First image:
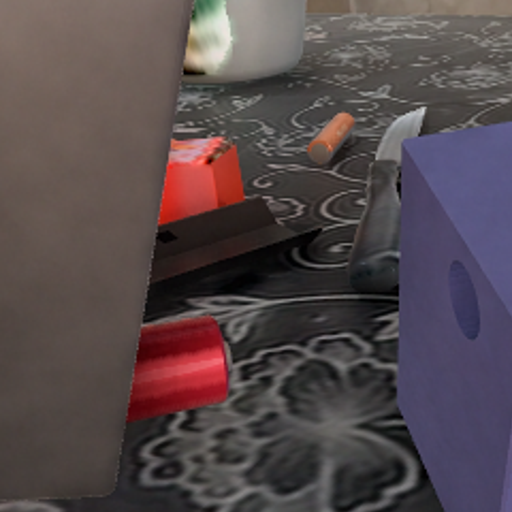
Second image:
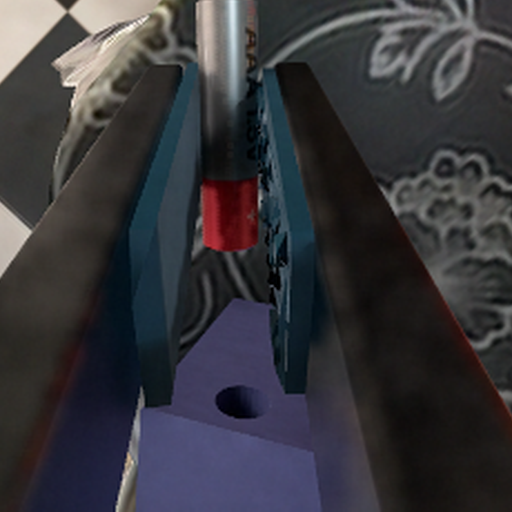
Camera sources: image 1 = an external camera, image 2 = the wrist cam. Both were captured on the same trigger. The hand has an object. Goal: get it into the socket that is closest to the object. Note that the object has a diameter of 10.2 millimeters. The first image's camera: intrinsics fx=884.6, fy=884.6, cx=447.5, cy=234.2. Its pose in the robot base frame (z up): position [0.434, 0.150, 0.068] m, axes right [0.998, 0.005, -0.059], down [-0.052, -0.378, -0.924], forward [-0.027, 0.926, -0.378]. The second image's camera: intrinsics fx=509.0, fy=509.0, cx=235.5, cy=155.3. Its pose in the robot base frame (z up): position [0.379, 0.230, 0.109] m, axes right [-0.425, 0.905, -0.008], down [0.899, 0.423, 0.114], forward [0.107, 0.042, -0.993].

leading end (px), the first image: (229, 355)
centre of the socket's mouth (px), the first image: (463, 300)
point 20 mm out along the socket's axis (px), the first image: (316, 333)
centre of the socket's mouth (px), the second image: (242, 401)
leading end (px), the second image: (230, 247)
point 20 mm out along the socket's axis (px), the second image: (249, 303)
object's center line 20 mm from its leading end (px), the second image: (228, 140)
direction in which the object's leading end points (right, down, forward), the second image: [0.01, 0.98, 0.19]
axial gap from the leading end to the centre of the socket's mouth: 31 mm
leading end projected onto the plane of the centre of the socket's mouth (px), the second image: (219, 406)
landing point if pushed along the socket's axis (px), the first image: (475, 299)
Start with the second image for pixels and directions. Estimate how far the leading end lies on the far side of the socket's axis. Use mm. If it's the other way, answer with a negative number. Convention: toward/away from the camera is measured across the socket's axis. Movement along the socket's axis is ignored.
-2
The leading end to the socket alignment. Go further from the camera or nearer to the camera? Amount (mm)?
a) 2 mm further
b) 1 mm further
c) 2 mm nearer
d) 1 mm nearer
a
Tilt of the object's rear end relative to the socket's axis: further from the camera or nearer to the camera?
nearer
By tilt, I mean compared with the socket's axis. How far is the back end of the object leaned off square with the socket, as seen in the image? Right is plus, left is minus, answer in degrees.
-4°
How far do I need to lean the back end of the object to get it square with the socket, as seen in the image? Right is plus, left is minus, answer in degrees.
4°
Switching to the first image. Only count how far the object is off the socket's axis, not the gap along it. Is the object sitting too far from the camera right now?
No
